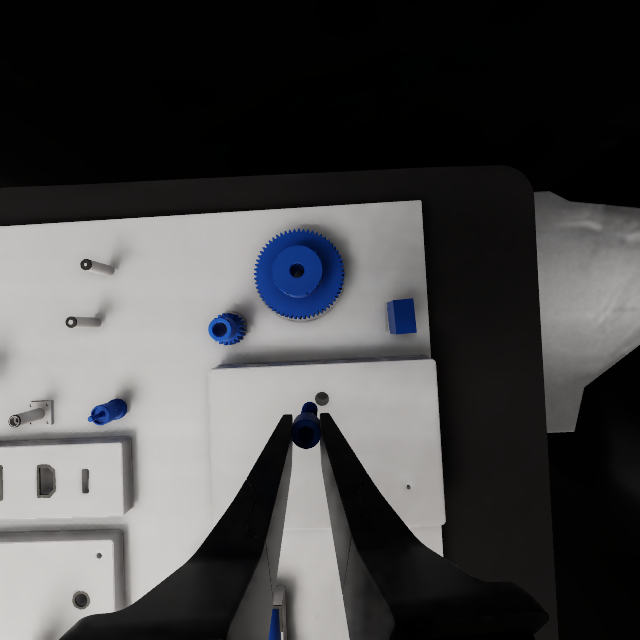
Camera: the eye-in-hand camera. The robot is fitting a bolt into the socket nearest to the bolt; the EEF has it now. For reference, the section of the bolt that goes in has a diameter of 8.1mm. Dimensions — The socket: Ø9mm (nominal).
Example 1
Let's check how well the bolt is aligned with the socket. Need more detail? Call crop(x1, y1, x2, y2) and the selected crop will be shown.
crop(270, 350, 370, 450)
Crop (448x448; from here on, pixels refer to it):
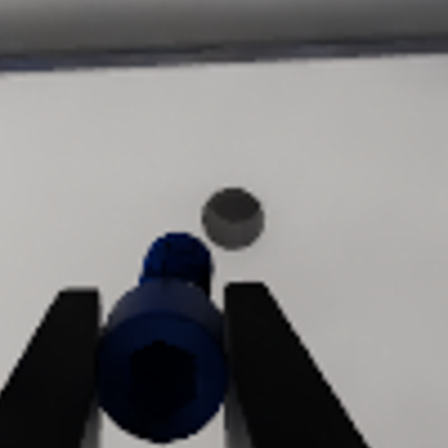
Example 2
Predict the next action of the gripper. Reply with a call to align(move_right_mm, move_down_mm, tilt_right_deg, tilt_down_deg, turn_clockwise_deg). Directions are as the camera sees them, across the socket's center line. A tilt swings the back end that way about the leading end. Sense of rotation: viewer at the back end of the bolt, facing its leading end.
align(5.7, 3.7, 0, -4, 0)
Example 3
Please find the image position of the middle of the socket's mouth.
(233, 218)
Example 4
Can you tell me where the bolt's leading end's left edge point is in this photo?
(143, 263)
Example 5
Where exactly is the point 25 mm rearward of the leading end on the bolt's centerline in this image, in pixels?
(162, 363)
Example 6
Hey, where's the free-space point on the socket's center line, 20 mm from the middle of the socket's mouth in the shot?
(229, 261)
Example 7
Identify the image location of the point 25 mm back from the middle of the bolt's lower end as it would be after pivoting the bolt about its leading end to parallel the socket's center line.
(160, 346)
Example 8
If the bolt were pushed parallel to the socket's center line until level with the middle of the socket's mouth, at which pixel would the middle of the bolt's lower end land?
(194, 192)
